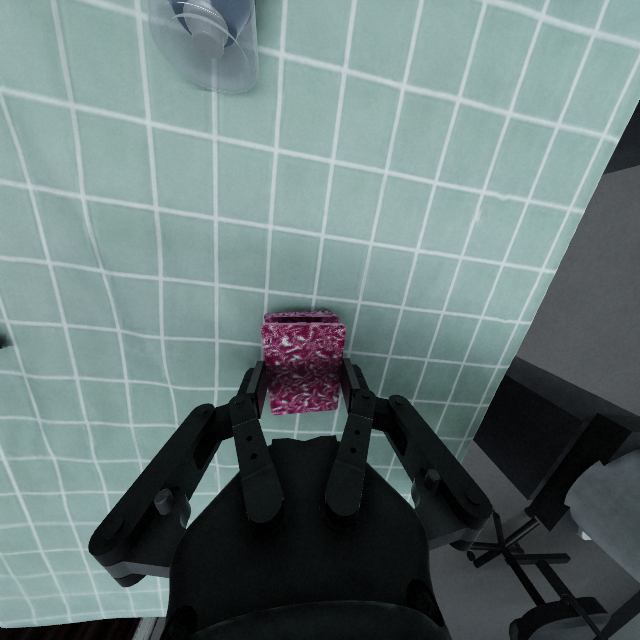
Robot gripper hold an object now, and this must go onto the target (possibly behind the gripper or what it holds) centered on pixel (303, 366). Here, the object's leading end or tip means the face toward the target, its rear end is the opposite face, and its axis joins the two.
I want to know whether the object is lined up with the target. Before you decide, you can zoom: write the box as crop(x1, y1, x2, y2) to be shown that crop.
crop(210, 290, 380, 460)
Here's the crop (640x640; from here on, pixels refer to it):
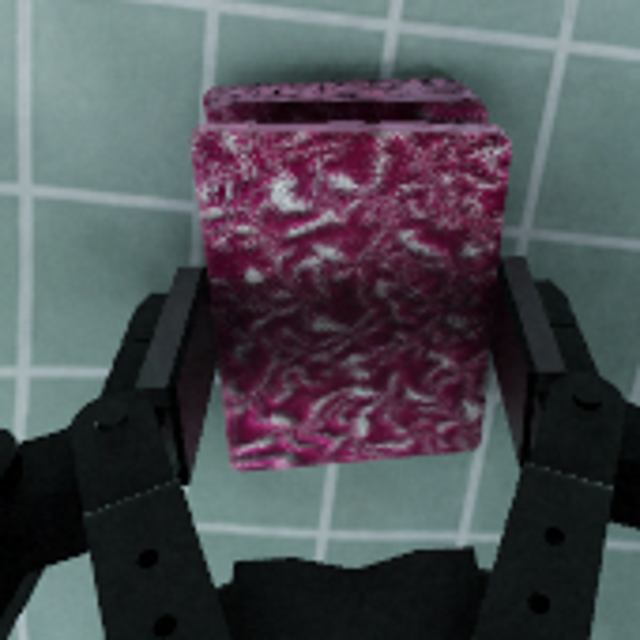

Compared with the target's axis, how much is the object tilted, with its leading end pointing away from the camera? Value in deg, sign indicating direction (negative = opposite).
-10

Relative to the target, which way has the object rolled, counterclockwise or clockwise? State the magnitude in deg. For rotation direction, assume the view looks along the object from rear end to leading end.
0 degrees

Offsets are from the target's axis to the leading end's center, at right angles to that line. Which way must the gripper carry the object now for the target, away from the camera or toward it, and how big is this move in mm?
Away from the camera, 2.8 mm.

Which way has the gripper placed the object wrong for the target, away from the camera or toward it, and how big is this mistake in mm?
Toward the camera, 2.8 mm.
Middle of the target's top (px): (352, 287)
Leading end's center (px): (354, 303)
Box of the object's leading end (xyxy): [191, 119, 498, 446]
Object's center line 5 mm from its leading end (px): (354, 320)
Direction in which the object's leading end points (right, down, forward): [-0.07, -0.47, 0.88]
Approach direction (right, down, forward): [-0.08, -0.31, 0.95]
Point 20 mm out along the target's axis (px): (353, 340)
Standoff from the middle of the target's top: 11.2 mm
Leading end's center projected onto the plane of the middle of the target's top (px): (353, 276)
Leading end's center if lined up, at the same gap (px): (352, 315)
